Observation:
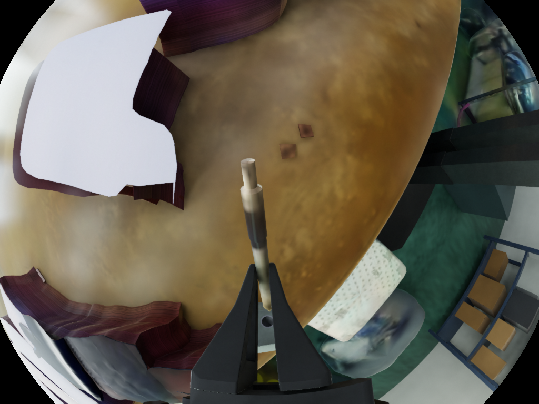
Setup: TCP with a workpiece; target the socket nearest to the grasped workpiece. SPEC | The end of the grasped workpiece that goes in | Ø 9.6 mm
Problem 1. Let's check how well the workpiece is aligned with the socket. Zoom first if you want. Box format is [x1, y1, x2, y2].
[220, 260, 320, 360]
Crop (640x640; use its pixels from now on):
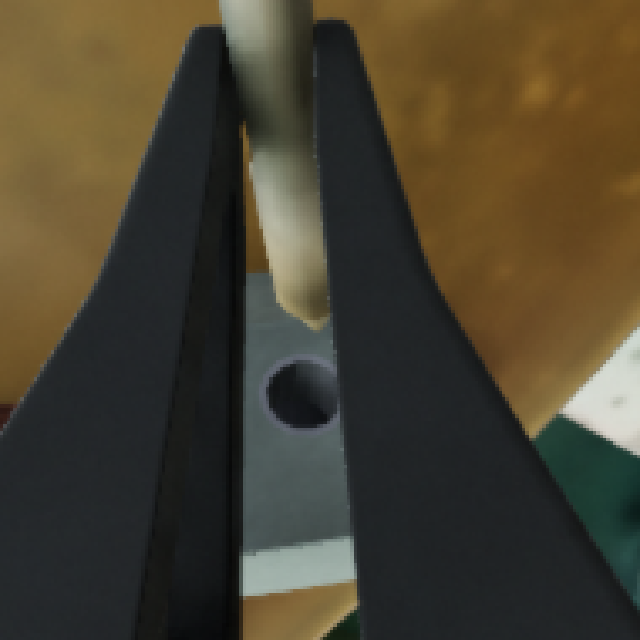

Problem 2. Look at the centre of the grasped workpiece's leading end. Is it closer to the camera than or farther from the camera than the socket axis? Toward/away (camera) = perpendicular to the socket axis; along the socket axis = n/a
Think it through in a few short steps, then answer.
Leading end at (318, 328), socket at (304, 394)
Gap along the axis ≈ 0.8 mm
Pushed straight in, it lands at (317, 330)
Its miss has a component of 66.1 px farther from the camera
Scale that way ≈ 6.55 px/mm
Offset = 66.1 / 6.55 = 10.1 mm
Answer: Farther

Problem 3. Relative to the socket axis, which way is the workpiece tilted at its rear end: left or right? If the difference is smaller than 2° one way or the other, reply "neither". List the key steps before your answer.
Leading end at (318, 328)
50 mm back along its center line: (287, 142)
If it were straight, that would be at (351, 165)
The difference has a component of 67.0 px left
At about 9.3 px/mm, that's 67.0 / 9.3 = 7.2 mm
Its rear end leans asin(7.2 / 50) = 8° that way, so its leading end points right
Answer: Left

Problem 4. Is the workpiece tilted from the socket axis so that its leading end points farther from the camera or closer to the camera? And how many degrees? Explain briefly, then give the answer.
If it were straight, the workpiece would be seen about 21° from end-on
It's seen about 24° from end-on
Its rear end leans 24 - 21 = 3° farther from the camera, so its leading end points closer to the camera
Answer: Closer, 3°

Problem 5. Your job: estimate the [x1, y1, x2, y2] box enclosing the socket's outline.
[266, 361, 342, 428]

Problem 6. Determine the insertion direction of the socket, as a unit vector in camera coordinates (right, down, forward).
[-0.07, 0.78, 0.62]
